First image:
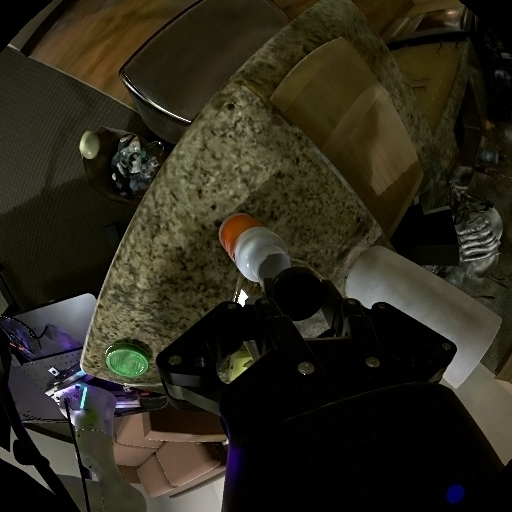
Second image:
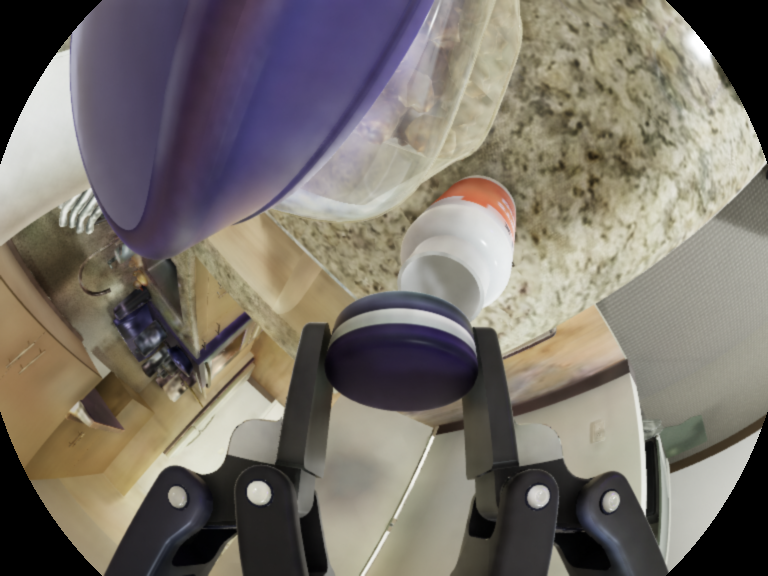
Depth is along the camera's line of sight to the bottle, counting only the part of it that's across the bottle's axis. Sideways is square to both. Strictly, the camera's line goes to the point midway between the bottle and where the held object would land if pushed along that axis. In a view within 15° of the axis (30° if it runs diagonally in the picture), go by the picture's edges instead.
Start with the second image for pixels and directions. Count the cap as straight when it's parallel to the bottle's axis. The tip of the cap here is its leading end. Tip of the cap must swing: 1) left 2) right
2
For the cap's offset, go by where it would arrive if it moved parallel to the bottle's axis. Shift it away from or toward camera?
Away
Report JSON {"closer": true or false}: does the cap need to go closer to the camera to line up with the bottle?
{"closer": false}
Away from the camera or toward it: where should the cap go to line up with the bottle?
Away from it
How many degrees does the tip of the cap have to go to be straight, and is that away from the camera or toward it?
2°, away from the camera
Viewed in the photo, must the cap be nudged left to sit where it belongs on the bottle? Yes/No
No
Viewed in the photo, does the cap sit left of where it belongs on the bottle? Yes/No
Yes
